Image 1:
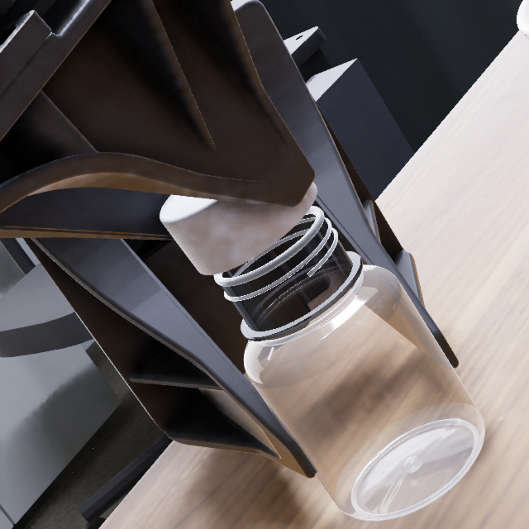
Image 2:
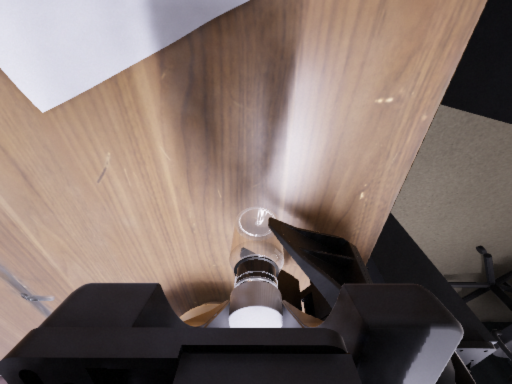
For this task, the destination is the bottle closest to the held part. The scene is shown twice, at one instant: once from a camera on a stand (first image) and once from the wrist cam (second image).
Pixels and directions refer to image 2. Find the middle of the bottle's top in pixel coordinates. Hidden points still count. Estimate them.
(256, 291)

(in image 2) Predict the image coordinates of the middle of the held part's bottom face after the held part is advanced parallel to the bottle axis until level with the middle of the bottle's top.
(257, 292)

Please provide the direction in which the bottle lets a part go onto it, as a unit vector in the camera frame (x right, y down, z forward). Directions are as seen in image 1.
[0.52, 0.80, 0.30]

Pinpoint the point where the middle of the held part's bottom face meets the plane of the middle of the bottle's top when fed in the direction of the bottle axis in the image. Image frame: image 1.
(265, 241)

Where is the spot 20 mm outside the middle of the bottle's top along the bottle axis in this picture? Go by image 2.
(255, 320)

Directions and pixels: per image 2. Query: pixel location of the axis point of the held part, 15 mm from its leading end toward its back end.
(257, 318)

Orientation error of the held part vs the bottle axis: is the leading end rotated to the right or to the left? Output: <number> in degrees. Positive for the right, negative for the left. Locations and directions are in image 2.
-1

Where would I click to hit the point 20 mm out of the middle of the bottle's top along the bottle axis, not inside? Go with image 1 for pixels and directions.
(224, 178)

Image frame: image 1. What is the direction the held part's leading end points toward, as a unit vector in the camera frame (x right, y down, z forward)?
[0.56, 0.76, 0.32]

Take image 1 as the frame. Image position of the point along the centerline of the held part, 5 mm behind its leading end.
(246, 214)

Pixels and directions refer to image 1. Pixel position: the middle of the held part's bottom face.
(257, 229)

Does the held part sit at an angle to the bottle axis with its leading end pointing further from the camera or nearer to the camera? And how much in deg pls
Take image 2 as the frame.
Further, 3°

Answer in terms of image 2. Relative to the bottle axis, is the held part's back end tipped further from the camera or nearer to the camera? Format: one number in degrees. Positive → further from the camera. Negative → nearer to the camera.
-3

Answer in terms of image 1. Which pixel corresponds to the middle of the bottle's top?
(266, 242)

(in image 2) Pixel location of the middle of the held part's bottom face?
(257, 297)

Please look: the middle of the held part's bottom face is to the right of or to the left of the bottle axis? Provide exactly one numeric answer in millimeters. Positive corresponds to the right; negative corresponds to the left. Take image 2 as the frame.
0.7

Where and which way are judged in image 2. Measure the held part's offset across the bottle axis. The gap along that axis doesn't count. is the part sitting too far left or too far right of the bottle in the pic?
too far right

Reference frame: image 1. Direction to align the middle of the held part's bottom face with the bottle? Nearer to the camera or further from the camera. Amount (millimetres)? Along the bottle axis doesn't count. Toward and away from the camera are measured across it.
Nearer, 0.7 mm

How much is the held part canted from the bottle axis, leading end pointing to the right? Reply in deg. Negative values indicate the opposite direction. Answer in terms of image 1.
3

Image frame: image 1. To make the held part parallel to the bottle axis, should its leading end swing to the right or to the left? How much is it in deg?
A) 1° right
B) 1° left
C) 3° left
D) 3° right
C
